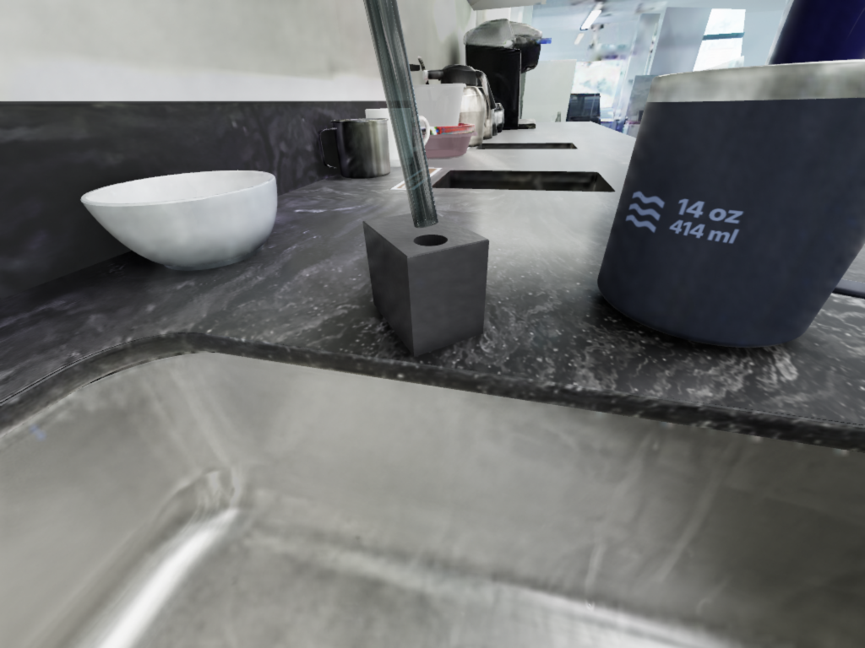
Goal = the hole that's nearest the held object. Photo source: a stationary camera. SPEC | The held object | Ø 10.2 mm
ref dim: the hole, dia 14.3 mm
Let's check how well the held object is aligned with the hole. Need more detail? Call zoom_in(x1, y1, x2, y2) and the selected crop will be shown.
zoom_in(350, 120, 500, 270)
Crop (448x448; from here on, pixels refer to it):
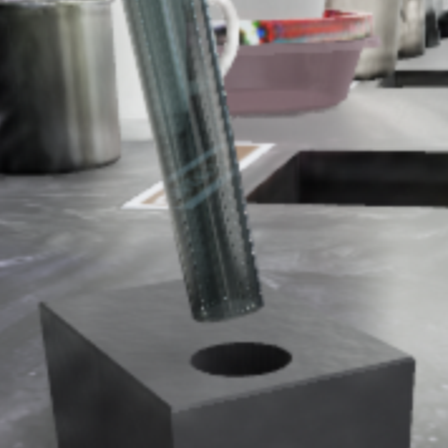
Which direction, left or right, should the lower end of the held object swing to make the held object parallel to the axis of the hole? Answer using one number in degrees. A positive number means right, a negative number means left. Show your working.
Lower end at x=228, y=310
30 mm back along its center line: x=179, y=70
If it were straight, that would be at x=220, y=65
The difference has a component of 41.2 px left
At about 8.13 px/mm, that's 41.2 / 8.13 = 5.1 mm
Its back end leans asin(5.1 / 30) = 10° that way, so its lower end points right
=> -10
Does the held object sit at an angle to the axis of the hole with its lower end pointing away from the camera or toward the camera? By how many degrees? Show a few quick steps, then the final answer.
If it were straight, the held object would be seen about 73° from end-on
It's seen about 76° from end-on
Its back end leans 76 - 73 = 3° away from the camera, so its lower end points toward the camera
=> toward, 3°
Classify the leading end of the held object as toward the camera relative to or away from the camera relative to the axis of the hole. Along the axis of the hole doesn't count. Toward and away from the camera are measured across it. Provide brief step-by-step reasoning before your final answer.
Lower end at x=228, y=310, hole at x=240, y=358
Gap along the axis ≈ 6.1 mm
Pushed straight in, it lands at x=230, y=353
Its miss has a component of 5.6 px away from the camera
Scale that way ≈ 2.37 px/mm
Offset = 5.6 / 2.37 = 2.4 mm
=> away
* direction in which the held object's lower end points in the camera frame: [0.20, 0.84, 0.51]
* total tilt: 10°
